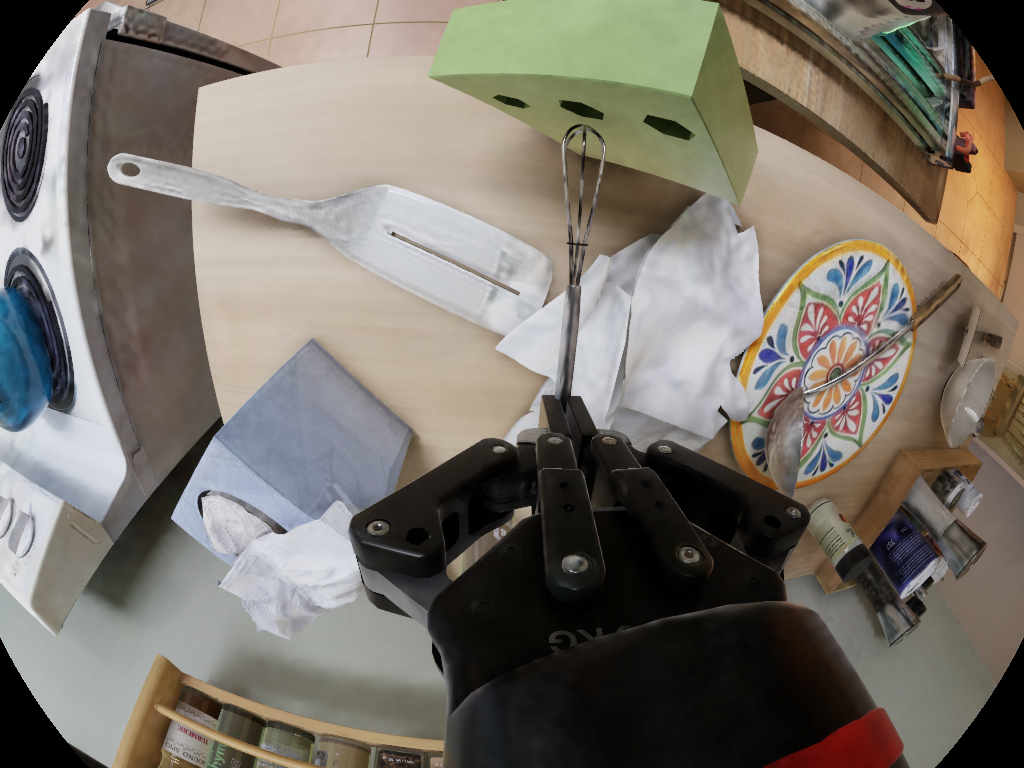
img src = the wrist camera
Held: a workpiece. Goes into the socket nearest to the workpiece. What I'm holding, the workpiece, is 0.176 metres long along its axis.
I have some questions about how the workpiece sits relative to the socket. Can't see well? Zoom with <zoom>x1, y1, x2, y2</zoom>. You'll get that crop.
<zoom>480, 30, 700, 250</zoom>
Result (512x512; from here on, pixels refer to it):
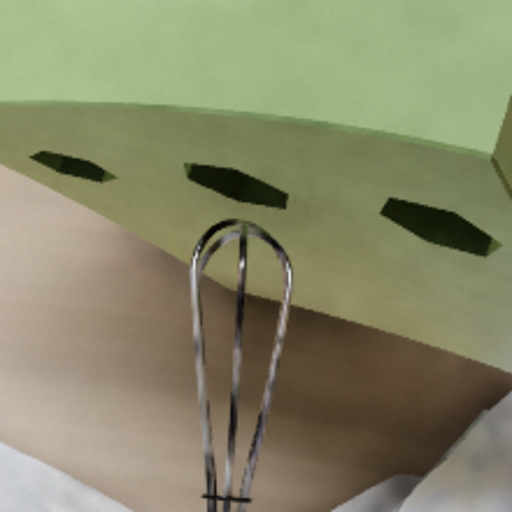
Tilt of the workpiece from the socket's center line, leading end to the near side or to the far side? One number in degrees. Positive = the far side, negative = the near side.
4.4
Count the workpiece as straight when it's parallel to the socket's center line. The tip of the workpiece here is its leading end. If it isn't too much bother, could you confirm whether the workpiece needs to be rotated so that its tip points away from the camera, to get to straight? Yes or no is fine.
No
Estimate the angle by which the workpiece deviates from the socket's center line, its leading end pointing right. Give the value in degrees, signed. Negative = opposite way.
-14.1
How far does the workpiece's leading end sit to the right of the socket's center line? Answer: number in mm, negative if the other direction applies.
3.1
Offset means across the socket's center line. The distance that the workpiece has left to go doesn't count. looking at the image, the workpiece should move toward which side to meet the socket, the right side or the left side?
the left side
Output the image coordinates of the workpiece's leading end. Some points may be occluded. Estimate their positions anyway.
(244, 220)
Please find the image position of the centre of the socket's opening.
(236, 186)
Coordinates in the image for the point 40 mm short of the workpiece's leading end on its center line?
(230, 450)
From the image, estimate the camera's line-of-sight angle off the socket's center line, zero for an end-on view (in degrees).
74.6 deg
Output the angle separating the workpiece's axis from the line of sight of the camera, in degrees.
72.7 deg
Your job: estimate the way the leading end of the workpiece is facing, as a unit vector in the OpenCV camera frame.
[0.06, -0.93, -0.36]
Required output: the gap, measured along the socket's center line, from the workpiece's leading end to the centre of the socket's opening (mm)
4.9 mm
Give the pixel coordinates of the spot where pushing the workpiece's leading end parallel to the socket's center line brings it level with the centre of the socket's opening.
(253, 194)
